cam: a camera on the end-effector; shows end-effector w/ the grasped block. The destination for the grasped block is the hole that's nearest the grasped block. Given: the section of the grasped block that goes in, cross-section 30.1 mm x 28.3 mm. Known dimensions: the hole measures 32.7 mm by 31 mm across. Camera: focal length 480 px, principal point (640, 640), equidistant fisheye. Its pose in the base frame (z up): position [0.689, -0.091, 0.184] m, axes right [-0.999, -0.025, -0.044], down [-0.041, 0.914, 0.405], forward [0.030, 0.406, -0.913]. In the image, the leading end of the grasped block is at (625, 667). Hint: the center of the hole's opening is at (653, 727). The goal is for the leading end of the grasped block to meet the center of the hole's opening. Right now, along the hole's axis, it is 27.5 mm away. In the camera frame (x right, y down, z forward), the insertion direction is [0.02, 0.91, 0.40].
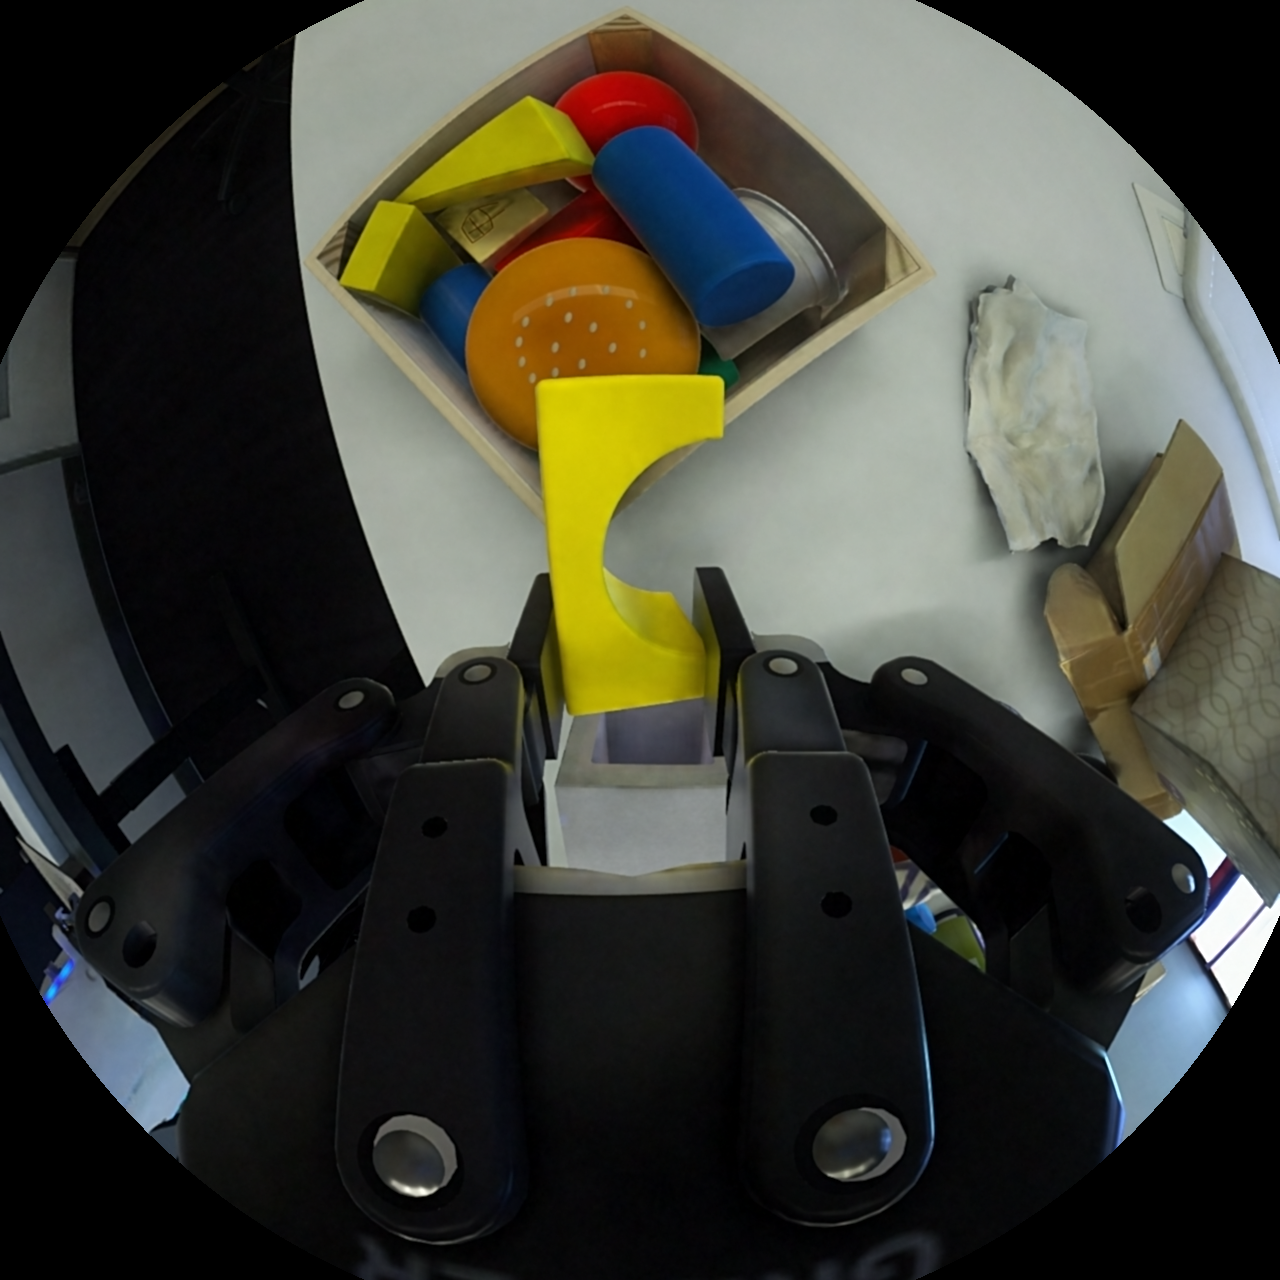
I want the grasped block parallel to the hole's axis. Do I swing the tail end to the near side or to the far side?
far side
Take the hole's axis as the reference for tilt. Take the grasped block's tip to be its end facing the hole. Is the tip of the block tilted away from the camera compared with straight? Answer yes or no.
yes
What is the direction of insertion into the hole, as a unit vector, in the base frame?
[-0.04, 1.00, 0.00]
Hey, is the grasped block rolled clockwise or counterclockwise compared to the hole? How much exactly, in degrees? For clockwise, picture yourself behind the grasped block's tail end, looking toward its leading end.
15° counterclockwise
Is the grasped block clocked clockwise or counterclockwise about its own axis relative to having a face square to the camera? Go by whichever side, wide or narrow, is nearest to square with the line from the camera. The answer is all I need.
counterclockwise
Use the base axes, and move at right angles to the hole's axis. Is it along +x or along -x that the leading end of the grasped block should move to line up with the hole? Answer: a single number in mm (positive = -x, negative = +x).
5.6
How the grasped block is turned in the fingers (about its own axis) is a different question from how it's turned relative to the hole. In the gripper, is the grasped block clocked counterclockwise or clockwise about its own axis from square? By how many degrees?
11° counterclockwise
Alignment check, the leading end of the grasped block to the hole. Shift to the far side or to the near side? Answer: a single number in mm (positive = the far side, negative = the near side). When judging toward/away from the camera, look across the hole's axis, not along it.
16.7
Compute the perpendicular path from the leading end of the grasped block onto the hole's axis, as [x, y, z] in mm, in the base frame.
[-5.6, -0.3, -17.0]
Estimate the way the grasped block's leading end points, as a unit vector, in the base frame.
[-0.04, 0.99, -0.11]
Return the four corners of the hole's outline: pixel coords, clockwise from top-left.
(604, 697), (705, 697), (715, 764), (590, 763)
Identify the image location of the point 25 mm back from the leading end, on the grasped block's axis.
(621, 559)
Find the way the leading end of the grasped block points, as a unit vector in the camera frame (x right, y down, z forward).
[0.02, 0.86, 0.51]
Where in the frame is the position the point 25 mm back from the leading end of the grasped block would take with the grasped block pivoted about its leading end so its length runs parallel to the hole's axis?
(621, 554)
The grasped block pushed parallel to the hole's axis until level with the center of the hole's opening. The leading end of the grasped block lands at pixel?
(629, 766)
